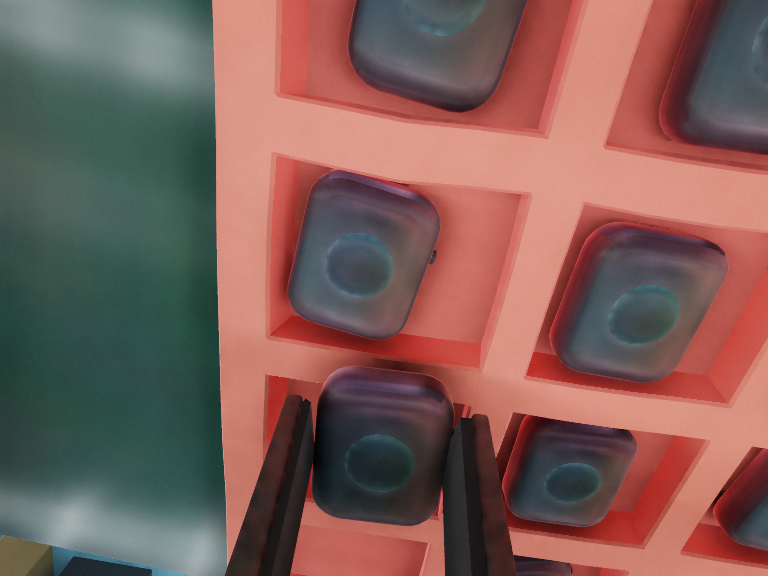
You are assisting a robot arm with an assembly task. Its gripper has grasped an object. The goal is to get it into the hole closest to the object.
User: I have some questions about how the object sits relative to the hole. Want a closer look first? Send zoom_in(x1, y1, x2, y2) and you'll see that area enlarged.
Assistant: zoom_in(150, 100, 620, 570)
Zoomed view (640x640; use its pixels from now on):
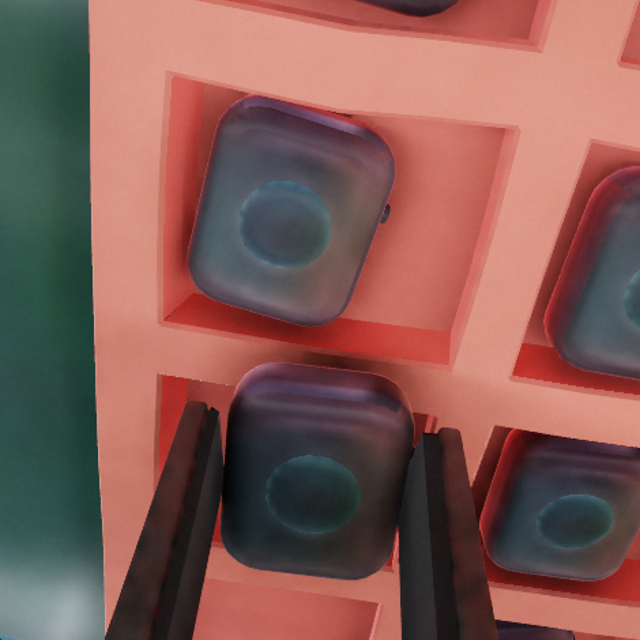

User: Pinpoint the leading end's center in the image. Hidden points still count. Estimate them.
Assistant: (315, 457)

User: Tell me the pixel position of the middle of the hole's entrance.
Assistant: (286, 480)

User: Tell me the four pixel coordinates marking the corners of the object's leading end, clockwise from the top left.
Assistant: (239, 353), (416, 375), (383, 550), (225, 531)

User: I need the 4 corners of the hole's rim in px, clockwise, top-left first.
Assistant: (161, 374), (438, 417), (393, 571), (154, 535)

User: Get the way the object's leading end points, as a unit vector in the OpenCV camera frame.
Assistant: [0.04, -0.29, 0.95]

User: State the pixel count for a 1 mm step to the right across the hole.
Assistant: 3.8

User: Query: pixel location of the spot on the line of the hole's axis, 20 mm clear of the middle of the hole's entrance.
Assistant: (276, 547)

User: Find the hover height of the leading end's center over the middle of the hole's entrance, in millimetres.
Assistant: 10.9

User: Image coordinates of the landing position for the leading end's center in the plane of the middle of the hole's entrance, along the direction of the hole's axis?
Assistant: (317, 425)

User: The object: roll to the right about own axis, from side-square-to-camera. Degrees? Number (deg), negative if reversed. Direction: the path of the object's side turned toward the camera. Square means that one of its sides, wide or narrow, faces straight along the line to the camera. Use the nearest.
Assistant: +3.1

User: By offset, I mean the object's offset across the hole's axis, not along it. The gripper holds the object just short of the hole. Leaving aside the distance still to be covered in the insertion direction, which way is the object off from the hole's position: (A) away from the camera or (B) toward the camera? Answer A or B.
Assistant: B

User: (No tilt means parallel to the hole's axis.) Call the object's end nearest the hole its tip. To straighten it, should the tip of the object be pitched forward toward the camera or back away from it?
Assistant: The tip should be pitched forward toward the camera.

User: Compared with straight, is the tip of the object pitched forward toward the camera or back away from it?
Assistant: The tip is pitched back away from the camera.

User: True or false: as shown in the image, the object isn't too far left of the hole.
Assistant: True

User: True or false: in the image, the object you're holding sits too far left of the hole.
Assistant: False

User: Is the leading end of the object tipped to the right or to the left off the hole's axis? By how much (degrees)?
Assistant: 0.3 deg left

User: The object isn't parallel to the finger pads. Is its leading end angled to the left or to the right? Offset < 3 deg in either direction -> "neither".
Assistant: neither

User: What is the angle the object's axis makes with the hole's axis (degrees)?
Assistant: 5.8
